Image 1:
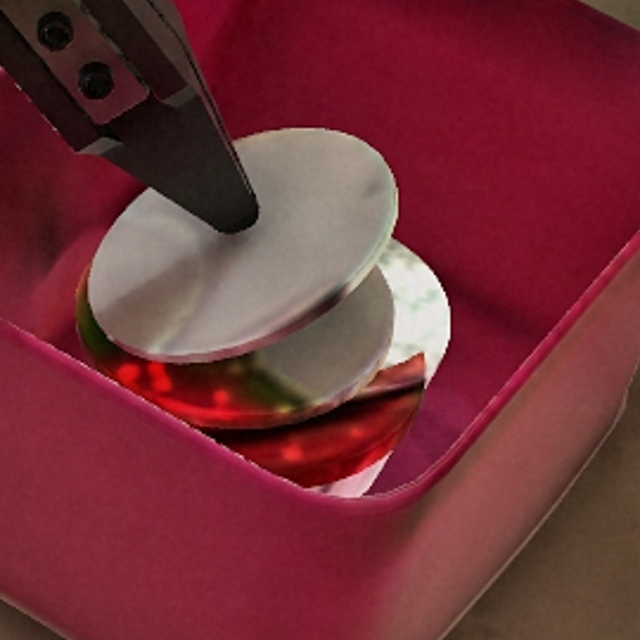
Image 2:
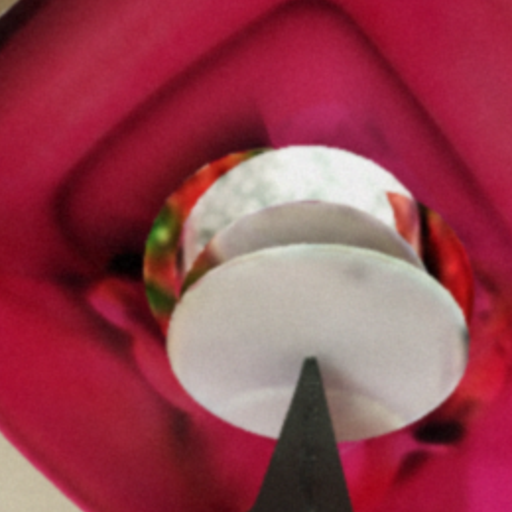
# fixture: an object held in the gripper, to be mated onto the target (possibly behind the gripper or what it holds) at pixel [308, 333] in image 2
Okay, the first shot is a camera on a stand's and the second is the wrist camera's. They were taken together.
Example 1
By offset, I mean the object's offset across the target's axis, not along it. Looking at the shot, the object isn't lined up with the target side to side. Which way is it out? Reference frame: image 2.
Right

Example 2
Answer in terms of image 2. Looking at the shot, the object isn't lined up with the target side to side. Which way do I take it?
Left

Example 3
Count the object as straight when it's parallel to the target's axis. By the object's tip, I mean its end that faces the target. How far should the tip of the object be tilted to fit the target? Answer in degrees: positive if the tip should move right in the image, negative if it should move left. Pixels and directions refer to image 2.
-11°

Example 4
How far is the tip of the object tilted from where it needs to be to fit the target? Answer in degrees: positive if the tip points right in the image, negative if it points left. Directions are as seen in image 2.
+11°

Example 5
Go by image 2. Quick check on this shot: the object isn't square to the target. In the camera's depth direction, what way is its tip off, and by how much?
Toward the camera, 21°

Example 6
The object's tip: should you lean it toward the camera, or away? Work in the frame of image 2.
away
